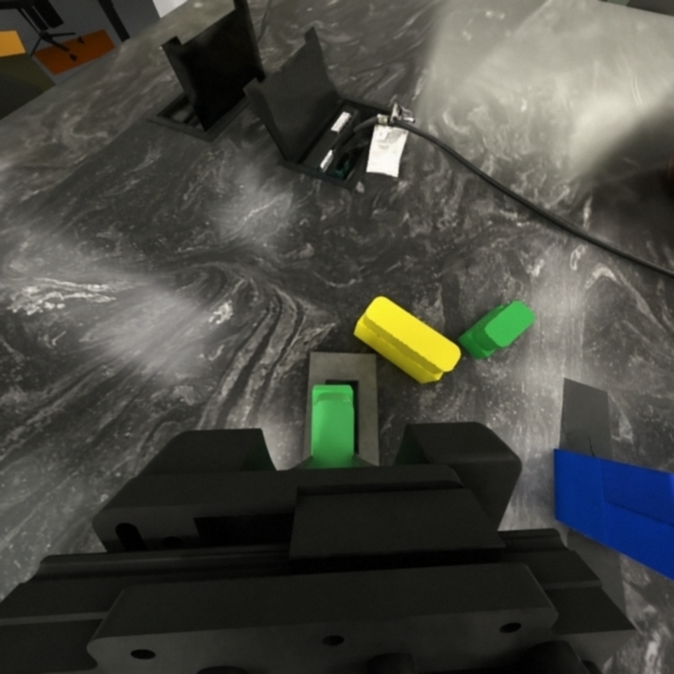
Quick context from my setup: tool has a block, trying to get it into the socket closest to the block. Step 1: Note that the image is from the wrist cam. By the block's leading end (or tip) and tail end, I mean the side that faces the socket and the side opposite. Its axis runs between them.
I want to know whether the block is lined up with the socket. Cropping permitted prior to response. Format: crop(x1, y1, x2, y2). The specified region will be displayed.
crop(260, 340, 410, 490)
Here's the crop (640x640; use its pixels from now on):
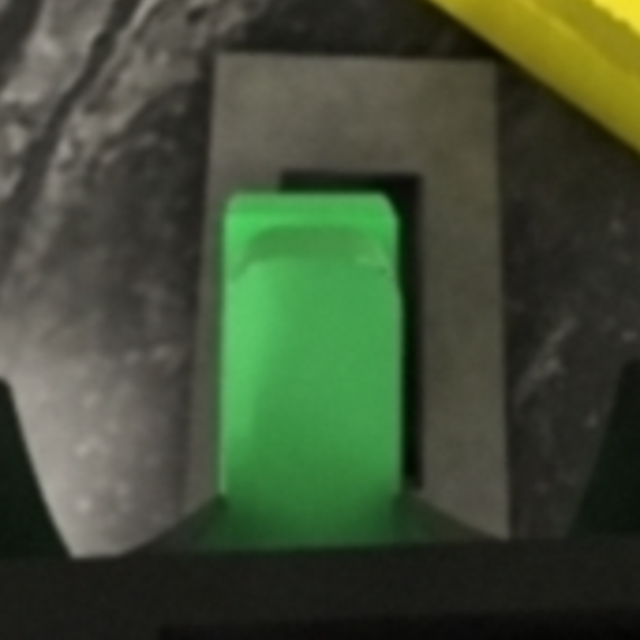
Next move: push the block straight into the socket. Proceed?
No. Tilt the block's tail end 16 degrees up in the image, pivoting on its leading end. Shift the block 8.9 mm right and 4.4 mm up in the image. Then push it straight in.
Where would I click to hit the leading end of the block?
(307, 351)
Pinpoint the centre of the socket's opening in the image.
(347, 322)
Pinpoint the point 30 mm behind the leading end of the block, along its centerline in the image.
(311, 422)
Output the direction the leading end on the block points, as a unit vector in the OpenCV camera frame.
[-0.05, 0.03, 1.00]
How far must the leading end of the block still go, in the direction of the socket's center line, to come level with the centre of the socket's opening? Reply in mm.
Hard to tell from nearly end-on: roughly 2 to 23 mm. A side view would settle it.
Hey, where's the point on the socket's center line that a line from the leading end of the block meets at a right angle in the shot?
(351, 327)
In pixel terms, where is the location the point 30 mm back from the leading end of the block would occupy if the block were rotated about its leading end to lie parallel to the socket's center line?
(308, 368)
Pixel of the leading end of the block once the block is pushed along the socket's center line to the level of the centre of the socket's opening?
(307, 343)
